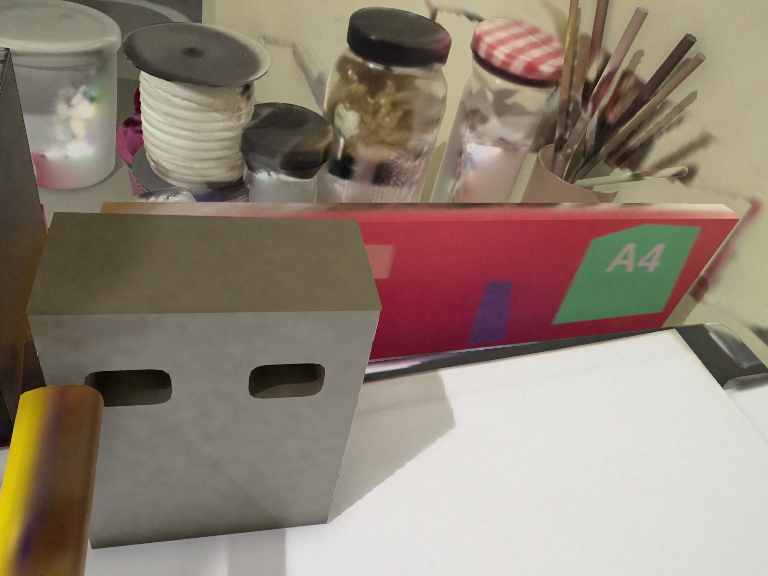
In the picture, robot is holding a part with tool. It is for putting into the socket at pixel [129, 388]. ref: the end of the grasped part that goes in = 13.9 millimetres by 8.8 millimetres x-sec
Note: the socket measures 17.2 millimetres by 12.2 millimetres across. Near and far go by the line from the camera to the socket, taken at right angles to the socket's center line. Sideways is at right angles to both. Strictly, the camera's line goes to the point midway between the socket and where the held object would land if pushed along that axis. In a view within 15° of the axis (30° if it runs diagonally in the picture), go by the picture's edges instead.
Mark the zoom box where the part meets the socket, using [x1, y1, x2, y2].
[0, 156, 420, 576]
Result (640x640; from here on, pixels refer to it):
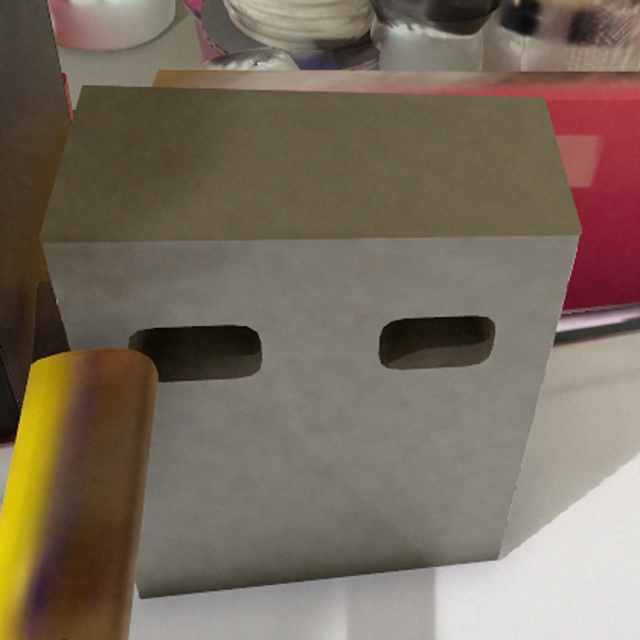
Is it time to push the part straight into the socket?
Not yet. Tilt the part's rear end 8° nearer to the camera, pivoting on its leading end. Turn it 3° clockwise, as seen from its rear end. Move the part 11.8 mm to the right and 6.3 mm further from the camera. Then slide it straight in.
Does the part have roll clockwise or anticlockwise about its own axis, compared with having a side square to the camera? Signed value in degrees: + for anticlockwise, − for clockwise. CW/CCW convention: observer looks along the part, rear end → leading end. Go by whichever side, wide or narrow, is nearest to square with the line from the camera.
+16
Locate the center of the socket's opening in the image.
(197, 354)
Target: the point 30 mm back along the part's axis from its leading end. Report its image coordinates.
(60, 605)
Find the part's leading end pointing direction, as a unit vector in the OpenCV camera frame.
[-0.17, -0.78, 0.60]
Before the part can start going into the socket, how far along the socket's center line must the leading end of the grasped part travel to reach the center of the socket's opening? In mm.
6.7 mm
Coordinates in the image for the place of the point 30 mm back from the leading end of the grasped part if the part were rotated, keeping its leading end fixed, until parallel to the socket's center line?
(53, 589)
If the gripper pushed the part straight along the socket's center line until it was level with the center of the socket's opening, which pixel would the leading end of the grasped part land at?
(106, 318)
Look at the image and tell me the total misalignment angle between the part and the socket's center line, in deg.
8°
